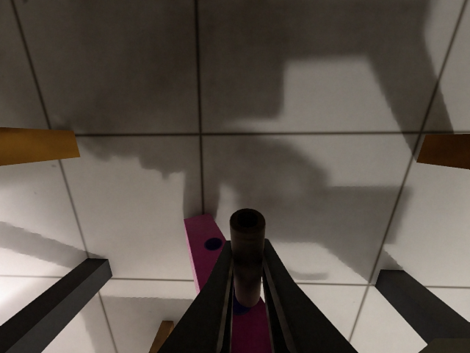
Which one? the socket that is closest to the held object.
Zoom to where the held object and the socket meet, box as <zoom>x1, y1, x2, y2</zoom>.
<zoom>160, 190, 320, 350</zoom>
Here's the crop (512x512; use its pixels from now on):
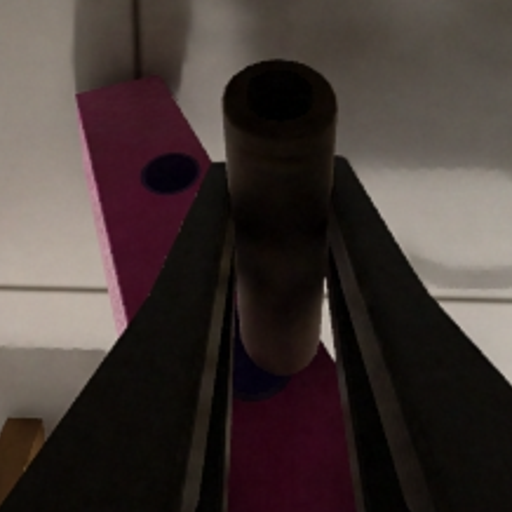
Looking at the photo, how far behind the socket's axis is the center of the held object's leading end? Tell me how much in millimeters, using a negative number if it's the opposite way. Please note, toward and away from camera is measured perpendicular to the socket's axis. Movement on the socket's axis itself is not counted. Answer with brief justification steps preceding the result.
Leading end at [279, 326], socket at [251, 346]
Gap along the axis ≈ 8.1 mm
Pushed straight in, it lands at [279, 351]
Its miss has a component of 3.9 px toward the viewer
Scale that way ≈ 4.4 px/mm
Offset = 3.9 / 4.4 = 0.9 mm
So: -0.9
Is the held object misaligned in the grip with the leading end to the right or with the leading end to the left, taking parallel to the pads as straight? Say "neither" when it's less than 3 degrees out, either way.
neither
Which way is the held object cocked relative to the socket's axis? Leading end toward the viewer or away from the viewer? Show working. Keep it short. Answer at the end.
If it were straight, the held object would be seen about 36° from end-on
It's seen about 23° from end-on
Its rear end leans 36 - 23 = 13° toward the viewer, so its leading end points away from the viewer
So: away
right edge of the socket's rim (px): [292, 348]
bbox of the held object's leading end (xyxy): [239, 282, 320, 378]
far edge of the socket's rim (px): [252, 306]
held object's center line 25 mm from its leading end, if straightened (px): [280, 242]
